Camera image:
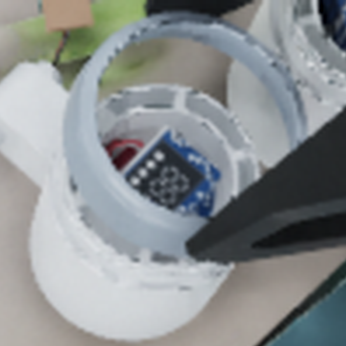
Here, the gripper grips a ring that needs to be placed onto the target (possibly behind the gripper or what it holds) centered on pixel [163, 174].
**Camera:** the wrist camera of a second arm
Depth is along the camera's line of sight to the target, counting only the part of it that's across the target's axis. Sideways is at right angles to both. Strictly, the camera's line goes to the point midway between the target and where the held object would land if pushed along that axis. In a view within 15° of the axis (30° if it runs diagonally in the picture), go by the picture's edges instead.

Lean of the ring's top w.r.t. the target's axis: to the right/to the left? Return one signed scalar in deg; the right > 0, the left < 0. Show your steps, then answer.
Lower end at [180, 143]
10 mm back along its center line: [195, 121]
If it were straight, that would be at [191, 121]
The difference has a component of 3.7 px to the right
At about 4.21 px/mm, that's 3.7 / 4.21 = 0.9 mm
Its top leans asin(0.9 / 10) = 5° that way, so its lower end points to the left
So: 5
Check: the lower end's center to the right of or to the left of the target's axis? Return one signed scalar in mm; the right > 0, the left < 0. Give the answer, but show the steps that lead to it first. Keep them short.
Lower end at [180, 143], target at [163, 174]
Gap along the axis ≈ 15.3 mm
Pushed straight on, it lands at [164, 173]
Its miss has a component of 0.7 px to the right
Scale that way ≈ 3.84 px/mm
Offset = 0.7 / 3.84 = 0.2 mm
So: 0.2
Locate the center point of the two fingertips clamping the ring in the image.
[182, 136]
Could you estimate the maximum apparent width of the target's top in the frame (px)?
198 px
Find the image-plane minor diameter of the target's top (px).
184 px
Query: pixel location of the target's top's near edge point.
[121, 258]
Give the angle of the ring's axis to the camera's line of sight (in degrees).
36°
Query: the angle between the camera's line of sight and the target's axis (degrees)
31°
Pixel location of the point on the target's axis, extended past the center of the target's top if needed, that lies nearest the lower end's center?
[179, 144]
